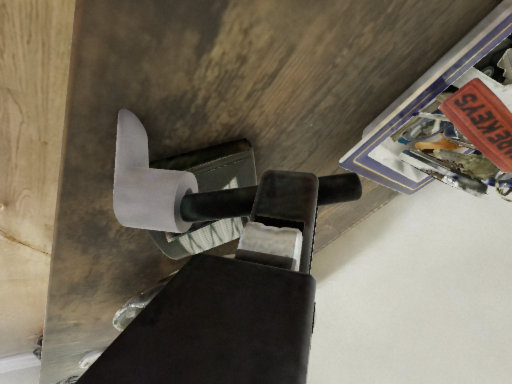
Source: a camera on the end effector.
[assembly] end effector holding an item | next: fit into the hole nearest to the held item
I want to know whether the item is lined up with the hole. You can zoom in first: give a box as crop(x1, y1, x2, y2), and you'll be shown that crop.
crop(140, 160, 270, 290)
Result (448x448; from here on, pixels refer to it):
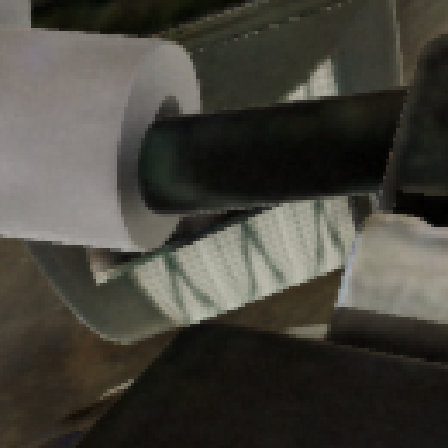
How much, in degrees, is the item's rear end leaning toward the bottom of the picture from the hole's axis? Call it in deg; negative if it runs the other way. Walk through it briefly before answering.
Leading end at [149, 168]
30 mm back along its center line: [385, 138]
If it were straight, that would be at [387, 193]
The difference has a component of 55.1 px toward the top of the picture
At about 8.37 px/mm, that's 55.1 / 8.37 = 6.6 mm
Its rear end leans asin(6.6 / 30) = 13° that way, so its leading end points toward the bottom of the picture
Answer: -13
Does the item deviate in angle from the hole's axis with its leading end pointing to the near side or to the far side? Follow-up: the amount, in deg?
Far side, 3°
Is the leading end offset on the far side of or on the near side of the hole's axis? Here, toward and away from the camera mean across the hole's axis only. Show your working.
Leading end at [149, 168], hole at [164, 146]
Gap along the axis ≈ 1.9 mm
Pushed straight in, it lands at [134, 167]
Its miss has a component of 26.4 px to the near side
Scale that way ≈ 3.08 px/mm
Offset = 26.4 / 3.08 = 8.6 mm
Answer: Near side
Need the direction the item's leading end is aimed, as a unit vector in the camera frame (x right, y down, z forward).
[-0.98, 0.13, 0.15]
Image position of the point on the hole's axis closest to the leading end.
[177, 147]
